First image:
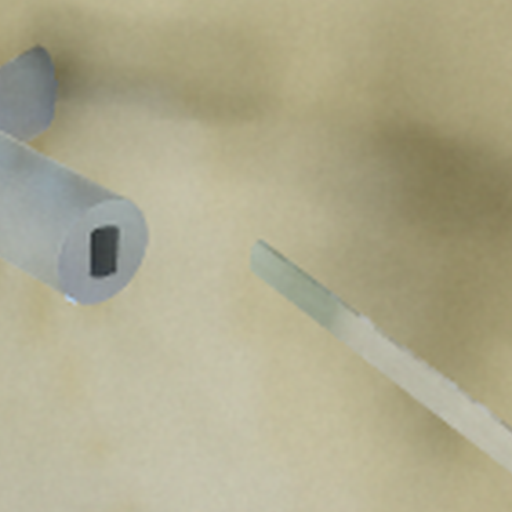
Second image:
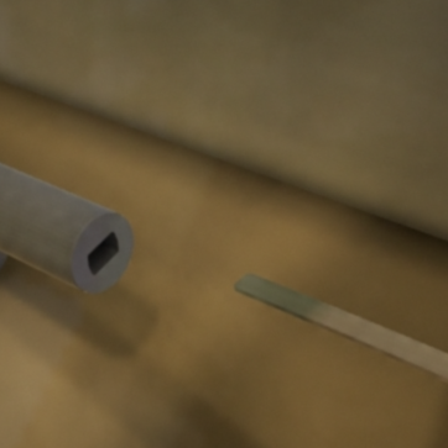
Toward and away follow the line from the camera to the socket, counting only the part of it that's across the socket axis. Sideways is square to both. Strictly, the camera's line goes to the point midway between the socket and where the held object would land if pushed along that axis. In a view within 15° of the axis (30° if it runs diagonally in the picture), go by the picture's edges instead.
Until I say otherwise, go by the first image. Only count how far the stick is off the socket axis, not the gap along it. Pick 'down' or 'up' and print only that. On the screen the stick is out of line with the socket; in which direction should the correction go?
down

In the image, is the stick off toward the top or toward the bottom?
Top

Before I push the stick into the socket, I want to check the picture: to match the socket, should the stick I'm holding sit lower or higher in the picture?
lower

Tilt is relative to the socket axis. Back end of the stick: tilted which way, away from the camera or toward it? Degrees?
Toward the camera, 2.1°

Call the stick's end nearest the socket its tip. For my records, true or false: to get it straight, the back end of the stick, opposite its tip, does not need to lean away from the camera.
False

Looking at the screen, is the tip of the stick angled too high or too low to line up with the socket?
Too high

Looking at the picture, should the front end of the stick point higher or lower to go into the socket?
lower

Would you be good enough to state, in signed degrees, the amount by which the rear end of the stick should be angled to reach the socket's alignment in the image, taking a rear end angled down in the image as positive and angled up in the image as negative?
-7.1°
